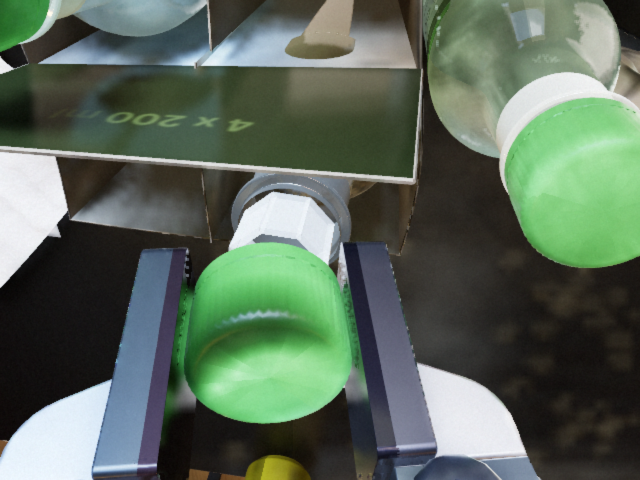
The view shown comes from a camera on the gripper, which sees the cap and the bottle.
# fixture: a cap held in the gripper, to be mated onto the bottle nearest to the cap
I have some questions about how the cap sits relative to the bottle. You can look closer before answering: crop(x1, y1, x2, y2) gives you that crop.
crop(140, 140, 400, 400)
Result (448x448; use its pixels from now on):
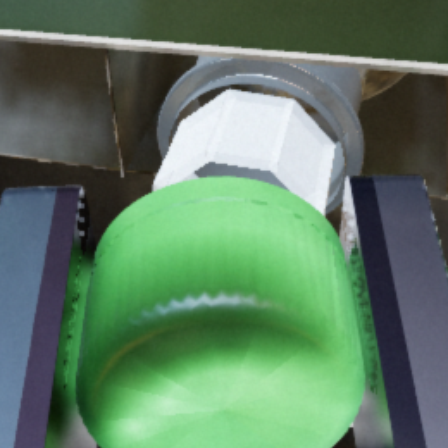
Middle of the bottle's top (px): (236, 225)
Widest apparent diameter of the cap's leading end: 253 px
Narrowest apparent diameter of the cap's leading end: 186 px
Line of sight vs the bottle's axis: 41°
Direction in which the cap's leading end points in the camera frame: [-0.09, -0.58, 0.81]
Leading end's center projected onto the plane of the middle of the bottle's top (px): (240, 214)
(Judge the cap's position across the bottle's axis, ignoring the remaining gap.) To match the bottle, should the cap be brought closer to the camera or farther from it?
Farther
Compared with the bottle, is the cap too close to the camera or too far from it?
Too close
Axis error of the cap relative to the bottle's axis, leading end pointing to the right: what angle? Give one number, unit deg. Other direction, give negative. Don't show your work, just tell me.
-12
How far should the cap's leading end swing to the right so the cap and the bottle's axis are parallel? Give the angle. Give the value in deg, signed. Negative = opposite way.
12
